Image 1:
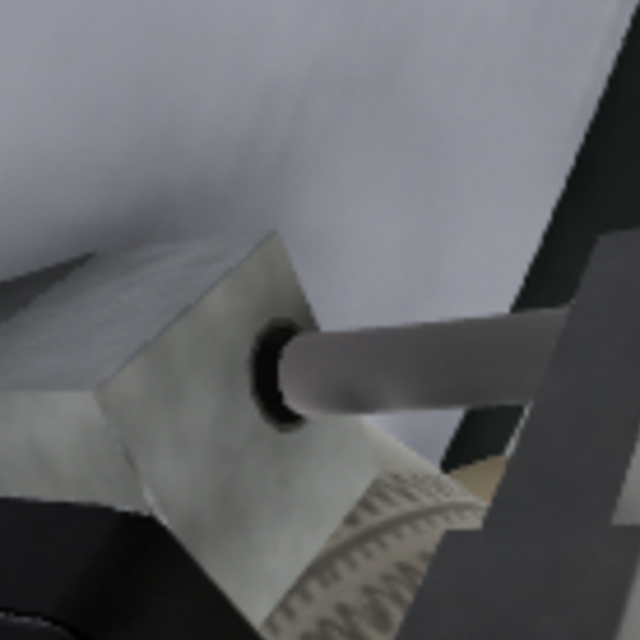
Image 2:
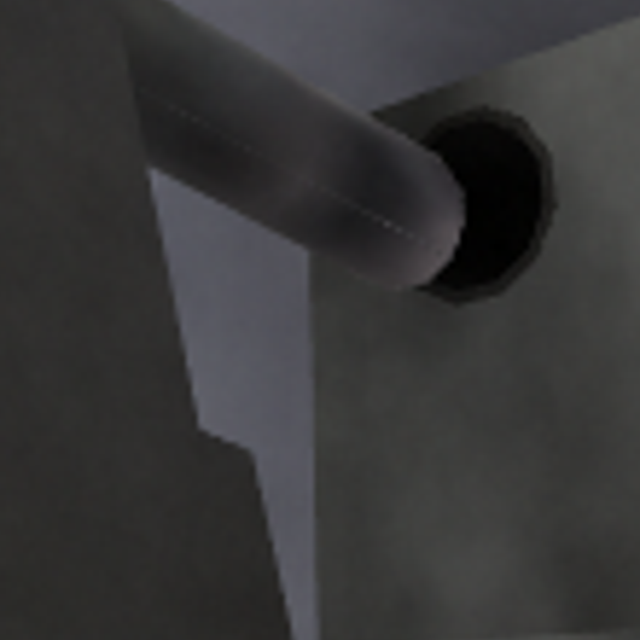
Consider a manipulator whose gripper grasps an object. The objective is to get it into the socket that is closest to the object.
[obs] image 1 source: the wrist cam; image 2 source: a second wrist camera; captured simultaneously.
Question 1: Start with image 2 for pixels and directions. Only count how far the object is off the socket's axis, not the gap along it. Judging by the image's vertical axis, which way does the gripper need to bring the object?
Up
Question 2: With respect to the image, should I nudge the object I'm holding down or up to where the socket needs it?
up
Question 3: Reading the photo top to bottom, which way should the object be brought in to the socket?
Toward the top
